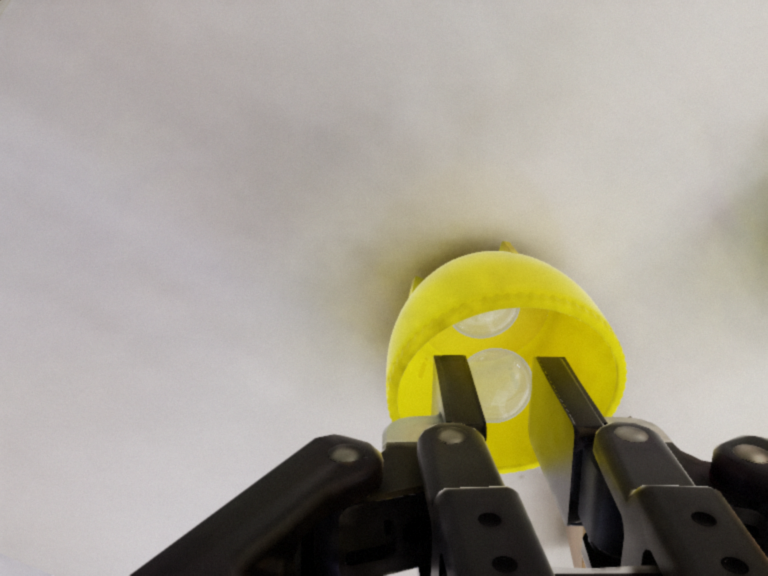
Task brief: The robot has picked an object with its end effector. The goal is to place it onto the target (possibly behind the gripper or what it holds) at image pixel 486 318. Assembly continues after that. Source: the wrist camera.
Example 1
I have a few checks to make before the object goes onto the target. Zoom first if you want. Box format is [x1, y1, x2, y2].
[410, 260, 570, 420]
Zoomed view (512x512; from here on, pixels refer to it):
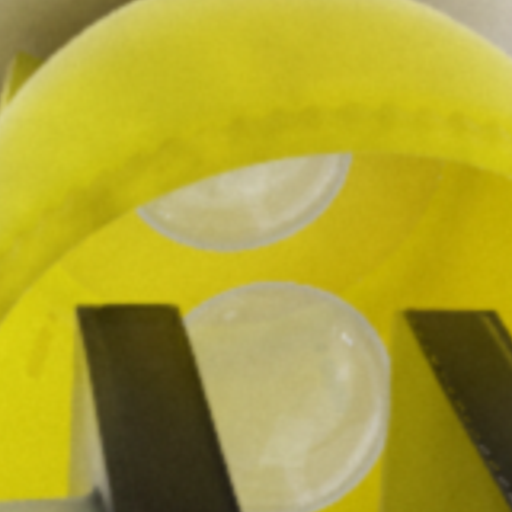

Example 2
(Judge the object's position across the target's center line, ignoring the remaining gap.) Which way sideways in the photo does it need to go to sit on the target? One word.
right

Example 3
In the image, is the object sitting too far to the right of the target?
No

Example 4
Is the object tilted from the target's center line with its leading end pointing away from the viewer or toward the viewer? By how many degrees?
9° away

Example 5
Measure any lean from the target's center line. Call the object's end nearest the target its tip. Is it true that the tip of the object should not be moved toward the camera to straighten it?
No

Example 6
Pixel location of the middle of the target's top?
(245, 188)

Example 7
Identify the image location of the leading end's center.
(261, 384)

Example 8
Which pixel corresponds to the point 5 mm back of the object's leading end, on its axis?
(272, 422)

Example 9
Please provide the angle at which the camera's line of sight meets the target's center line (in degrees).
40

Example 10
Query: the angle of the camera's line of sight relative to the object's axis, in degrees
35

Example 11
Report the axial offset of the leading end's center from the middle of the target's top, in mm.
22.6

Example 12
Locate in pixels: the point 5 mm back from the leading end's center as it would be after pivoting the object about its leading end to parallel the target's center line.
(274, 431)

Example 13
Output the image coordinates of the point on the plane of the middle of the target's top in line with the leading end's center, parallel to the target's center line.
(213, 198)
